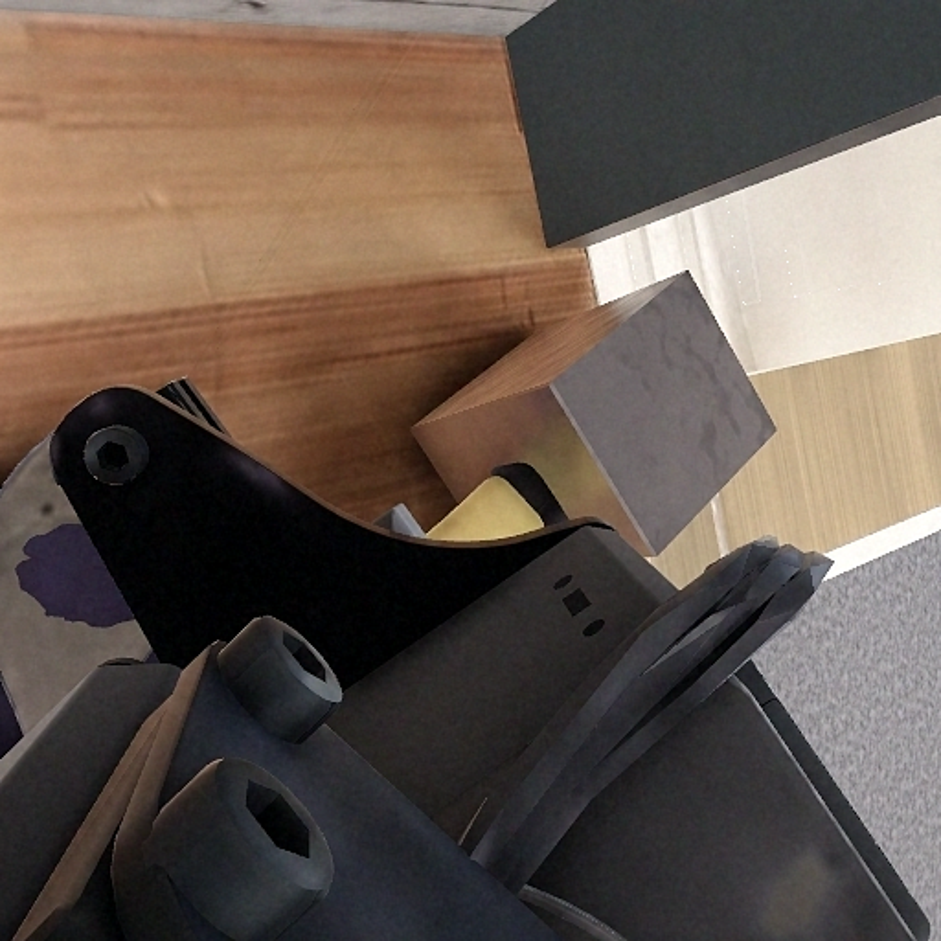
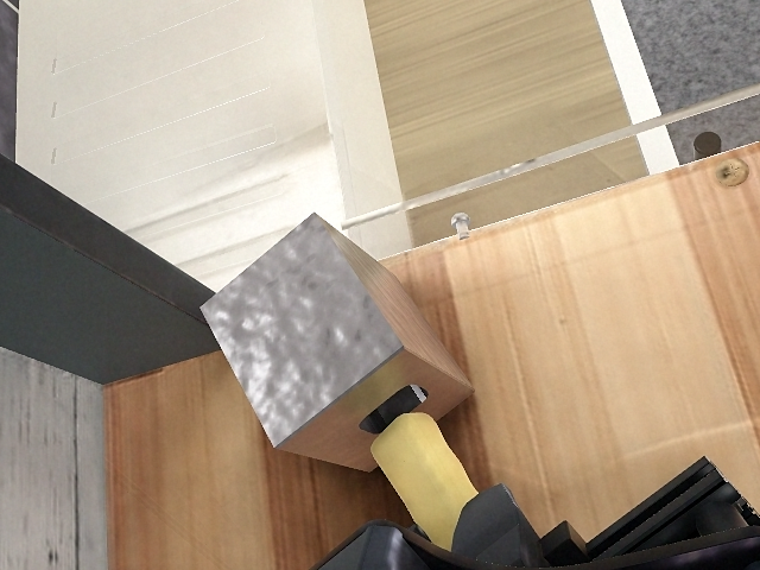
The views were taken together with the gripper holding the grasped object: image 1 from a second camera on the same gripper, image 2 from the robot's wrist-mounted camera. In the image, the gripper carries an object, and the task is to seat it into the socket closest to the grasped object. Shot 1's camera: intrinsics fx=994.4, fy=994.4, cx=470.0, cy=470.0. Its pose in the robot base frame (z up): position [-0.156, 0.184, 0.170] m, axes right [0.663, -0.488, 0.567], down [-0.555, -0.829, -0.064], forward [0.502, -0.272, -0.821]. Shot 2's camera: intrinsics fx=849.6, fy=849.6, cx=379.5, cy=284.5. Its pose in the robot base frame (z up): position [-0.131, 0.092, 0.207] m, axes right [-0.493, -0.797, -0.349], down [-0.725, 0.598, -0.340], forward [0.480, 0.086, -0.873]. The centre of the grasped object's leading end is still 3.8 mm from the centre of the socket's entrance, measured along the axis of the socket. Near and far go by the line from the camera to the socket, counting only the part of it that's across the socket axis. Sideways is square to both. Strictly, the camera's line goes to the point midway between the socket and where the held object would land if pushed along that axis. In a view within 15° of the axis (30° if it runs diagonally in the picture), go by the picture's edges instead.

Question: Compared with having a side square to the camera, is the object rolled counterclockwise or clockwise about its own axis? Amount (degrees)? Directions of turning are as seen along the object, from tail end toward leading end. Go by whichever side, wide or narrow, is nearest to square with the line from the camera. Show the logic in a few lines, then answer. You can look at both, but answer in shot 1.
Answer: Across its leading end, its midline runs from [490, 478] to [541, 533]
Square to the camera, that would run from [490, 478] to [540, 533]
So it's rolled about 2° counterclockwise
Answer: Counterclockwise, 2°
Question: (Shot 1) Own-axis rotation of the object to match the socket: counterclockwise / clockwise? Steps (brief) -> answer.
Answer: Across its leading end, its midline runs from [490, 478] to [541, 533]
Matched to the socket, that would run from [496, 475] to [534, 535]
So it's rolled about 20° counterclockwise
Answer: Clockwise
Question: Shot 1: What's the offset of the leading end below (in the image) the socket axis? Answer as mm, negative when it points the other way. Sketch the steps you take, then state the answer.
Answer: Leading end at [515, 505], socket at [531, 501]
Gap along the axis ≈ 3.8 mm
Pushed straight in, it lands at [529, 493]
Its miss has a component of 7.0 px up in the image
Scale that way ≈ 5.43 px/mm
Offset = 7.0 / 5.43 = 1.3 mm
Answer: -1.3
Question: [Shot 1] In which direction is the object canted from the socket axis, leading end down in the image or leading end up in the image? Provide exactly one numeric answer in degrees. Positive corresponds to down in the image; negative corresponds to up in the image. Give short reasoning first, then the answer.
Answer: Leading end at [515, 505]
10 mm back along its center line: [479, 538]
If it were straight, that would be at [479, 538]
The difference has a component of 0.0 px down in the image
At about 5.65 px/mm, that's 0.0 / 5.65 = 0.0 mm
Its tail end leans asin(0.0 / 10) = 0° that way
Answer: 0
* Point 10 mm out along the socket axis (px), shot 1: [496, 532]
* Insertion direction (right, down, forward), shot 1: [0.66, -0.55, 0.50]
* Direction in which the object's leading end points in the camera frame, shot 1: [0.67, -0.56, 0.48]
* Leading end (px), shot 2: [395, 426]
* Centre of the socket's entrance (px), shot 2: [393, 409]
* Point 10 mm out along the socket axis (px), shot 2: [416, 445]
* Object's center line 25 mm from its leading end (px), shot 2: [456, 521]
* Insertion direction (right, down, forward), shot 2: [-0.49, -0.73, 0.48]
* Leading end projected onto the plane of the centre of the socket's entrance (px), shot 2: [387, 413]
